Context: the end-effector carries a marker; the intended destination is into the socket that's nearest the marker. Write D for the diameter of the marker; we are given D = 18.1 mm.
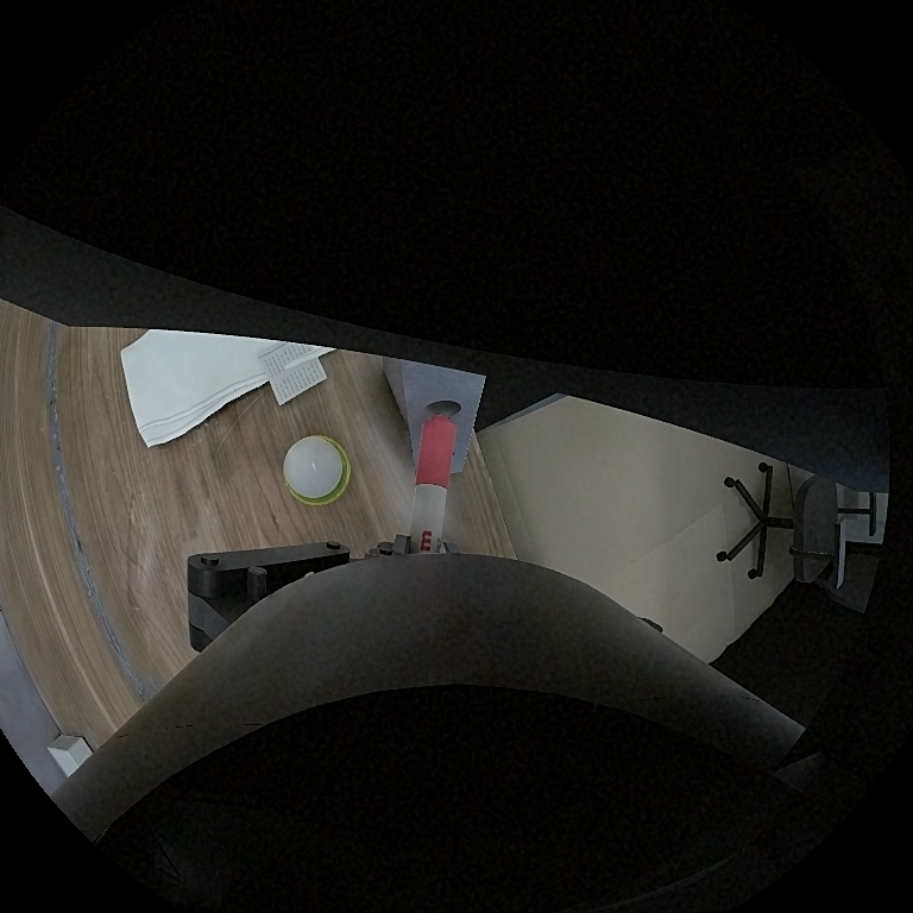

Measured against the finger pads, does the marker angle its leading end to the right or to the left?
left
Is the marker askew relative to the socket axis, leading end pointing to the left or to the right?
right
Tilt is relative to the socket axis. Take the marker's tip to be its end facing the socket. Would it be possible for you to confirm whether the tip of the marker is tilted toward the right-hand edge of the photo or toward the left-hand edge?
It is tilted toward the right-hand edge.
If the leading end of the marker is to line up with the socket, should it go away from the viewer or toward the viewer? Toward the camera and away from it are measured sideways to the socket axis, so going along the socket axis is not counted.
toward
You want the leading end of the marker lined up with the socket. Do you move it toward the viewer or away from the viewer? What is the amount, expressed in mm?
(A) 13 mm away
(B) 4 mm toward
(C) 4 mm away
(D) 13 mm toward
B
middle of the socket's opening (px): (441, 410)
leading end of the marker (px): (440, 418)
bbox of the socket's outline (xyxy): [422, 400, 461, 418]
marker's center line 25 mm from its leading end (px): (434, 462)
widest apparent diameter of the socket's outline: 39 px
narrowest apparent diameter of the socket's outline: 18 px
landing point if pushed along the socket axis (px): (439, 413)
